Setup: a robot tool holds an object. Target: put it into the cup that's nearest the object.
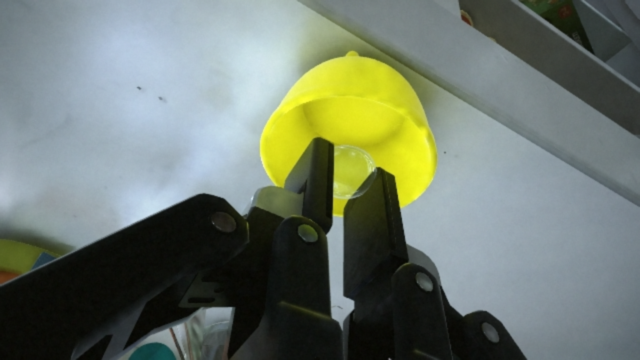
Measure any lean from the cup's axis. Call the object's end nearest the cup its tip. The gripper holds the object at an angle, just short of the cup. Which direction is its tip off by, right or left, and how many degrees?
Left, 5.3 degrees
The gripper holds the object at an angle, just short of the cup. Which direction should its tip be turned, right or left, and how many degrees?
Right, 5.3 degrees
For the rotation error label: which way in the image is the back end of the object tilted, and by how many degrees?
Right, 5.3°
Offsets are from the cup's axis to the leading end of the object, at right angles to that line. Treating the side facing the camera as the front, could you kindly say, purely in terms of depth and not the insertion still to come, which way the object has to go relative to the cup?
Toward the back
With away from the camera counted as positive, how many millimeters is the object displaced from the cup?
-3.5 mm
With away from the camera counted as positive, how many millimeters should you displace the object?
3.5 mm
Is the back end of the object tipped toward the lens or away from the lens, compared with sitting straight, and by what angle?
Toward the lens, 10.0°
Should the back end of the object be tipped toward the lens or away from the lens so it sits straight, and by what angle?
Away from the lens, 10.0°
